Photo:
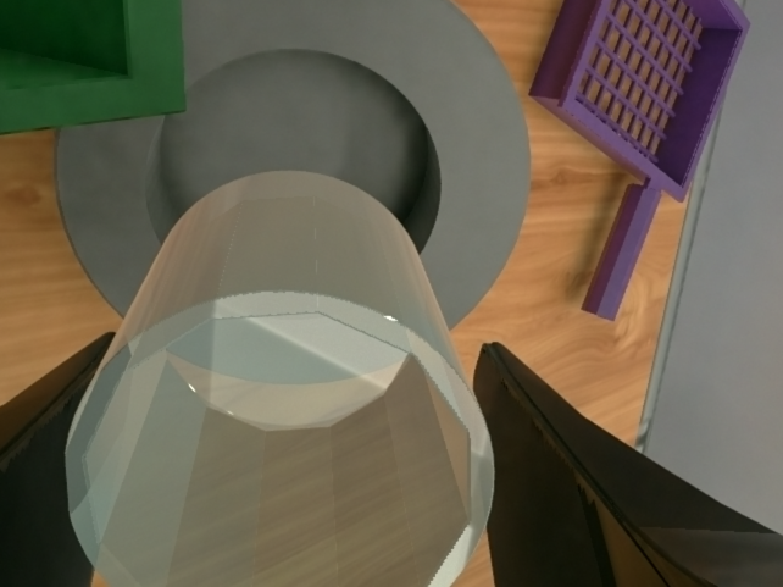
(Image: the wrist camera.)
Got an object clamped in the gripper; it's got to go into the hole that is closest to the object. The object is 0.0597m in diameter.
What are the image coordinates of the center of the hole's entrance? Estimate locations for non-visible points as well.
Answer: (293, 195)

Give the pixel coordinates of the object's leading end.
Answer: (289, 304)

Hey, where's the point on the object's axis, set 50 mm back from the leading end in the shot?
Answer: (283, 428)

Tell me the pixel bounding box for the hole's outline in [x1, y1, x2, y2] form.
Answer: [145, 48, 441, 319]

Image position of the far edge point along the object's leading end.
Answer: (285, 425)

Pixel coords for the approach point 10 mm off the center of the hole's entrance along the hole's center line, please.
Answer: (293, 215)

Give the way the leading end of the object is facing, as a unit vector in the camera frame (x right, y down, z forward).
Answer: [-0.02, -0.31, 0.95]

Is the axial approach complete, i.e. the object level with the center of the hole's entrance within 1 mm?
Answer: no

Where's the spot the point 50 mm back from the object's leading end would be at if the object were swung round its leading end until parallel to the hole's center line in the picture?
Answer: (284, 470)

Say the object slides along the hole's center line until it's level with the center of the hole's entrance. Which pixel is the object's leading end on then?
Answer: (289, 277)

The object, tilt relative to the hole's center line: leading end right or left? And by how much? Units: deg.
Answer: 0°

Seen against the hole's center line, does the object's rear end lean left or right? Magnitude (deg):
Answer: 0°

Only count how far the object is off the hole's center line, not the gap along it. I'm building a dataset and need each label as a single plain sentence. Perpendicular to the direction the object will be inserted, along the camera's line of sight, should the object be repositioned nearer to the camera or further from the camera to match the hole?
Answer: It should be repositioned nearer to the camera.

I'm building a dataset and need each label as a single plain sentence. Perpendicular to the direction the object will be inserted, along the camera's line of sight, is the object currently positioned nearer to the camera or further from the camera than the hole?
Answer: It is positioned further from the camera.

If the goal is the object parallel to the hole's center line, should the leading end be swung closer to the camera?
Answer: yes

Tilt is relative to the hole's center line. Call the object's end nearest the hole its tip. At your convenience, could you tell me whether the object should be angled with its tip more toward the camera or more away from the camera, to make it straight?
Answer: Toward
